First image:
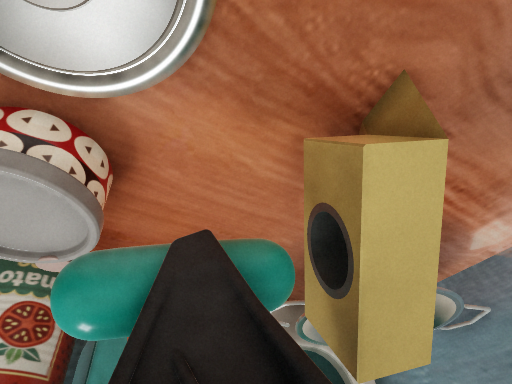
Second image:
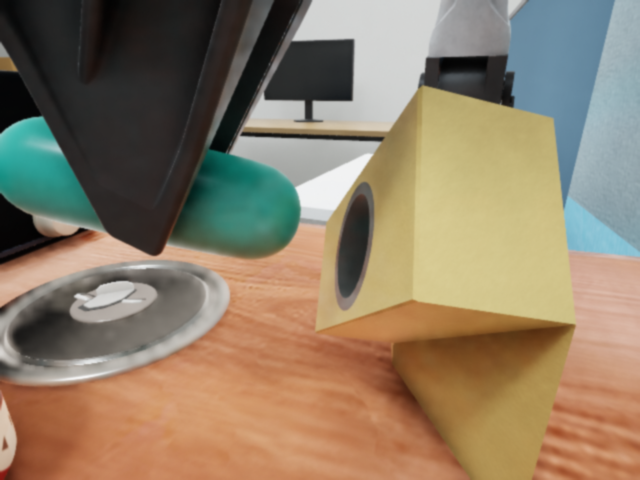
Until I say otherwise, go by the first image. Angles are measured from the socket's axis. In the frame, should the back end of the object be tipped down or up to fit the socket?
down
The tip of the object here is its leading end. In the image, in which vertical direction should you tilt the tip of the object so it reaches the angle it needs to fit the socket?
Up
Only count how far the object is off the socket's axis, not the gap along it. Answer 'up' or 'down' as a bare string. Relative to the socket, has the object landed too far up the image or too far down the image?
down
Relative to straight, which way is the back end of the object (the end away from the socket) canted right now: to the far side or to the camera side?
Camera side
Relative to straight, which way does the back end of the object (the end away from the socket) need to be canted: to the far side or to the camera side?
Far side
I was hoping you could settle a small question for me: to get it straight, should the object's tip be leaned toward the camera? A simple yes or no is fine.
Yes
